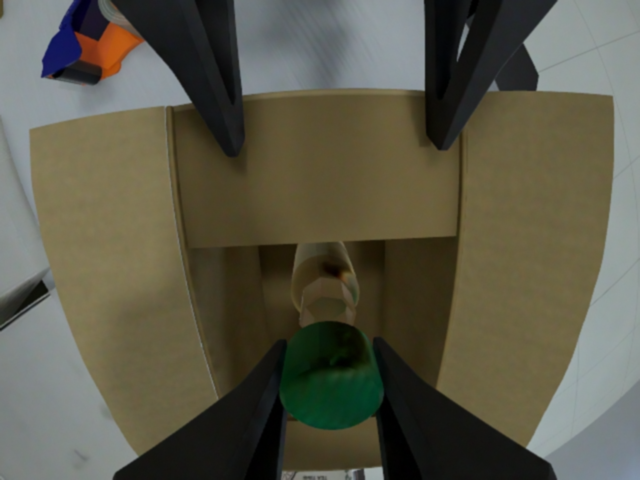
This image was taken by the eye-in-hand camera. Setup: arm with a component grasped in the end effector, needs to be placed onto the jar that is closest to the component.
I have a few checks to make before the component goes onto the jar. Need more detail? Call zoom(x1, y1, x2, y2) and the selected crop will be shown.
zoom(240, 180, 470, 410)
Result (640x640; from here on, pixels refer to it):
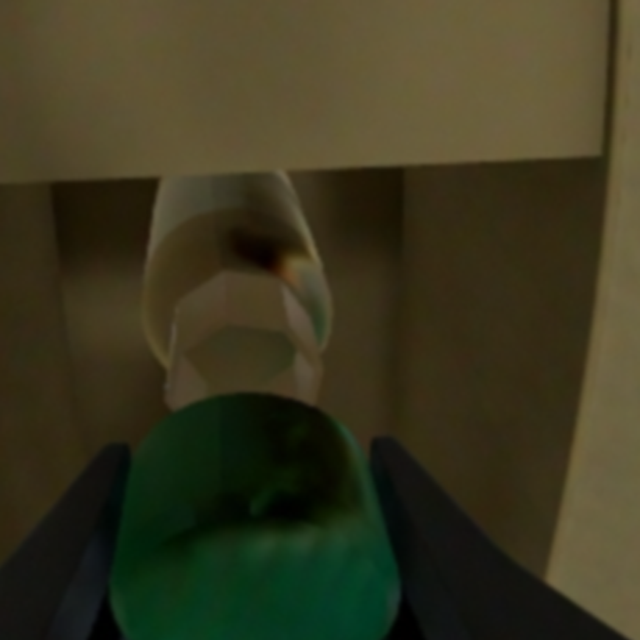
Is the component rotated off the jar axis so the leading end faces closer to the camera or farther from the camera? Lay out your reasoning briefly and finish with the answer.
If it were straight, the component would be seen about 39° from end-on
It's seen about 35° from end-on
Its back end leans 39 - 35 = 4° closer to the camera, so its leading end points farther from the camera
So: farther
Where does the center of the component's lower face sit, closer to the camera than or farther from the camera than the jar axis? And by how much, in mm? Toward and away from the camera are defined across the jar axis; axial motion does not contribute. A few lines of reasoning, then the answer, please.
Leading end at (250, 495), jar at (243, 387)
Gap along the axis ≈ 33.0 mm
Pushed straight on, it lands at (242, 370)
Its miss has a component of 16.8 px closer to the camera
Scale that way ≈ 5.18 px/mm
Offset = 16.8 / 5.18 = 3.2 mm
So: closer, 3.2 mm
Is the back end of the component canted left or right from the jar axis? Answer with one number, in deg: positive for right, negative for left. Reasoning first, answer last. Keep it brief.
Leading end at (250, 495)
20 mm back along its center line: (252, 596)
If it were straight, that would be at (256, 603)
The difference has a component of 4.3 px left
At about 9.1 px/mm, that's 4.3 / 9.1 = 0.5 mm
Its back end leans asin(0.5 / 20) = 1° that way, so its leading end points right
So: -1
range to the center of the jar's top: 14.1 cm
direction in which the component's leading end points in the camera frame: [0.02, -0.23, 0.97]
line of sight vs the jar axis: 31°
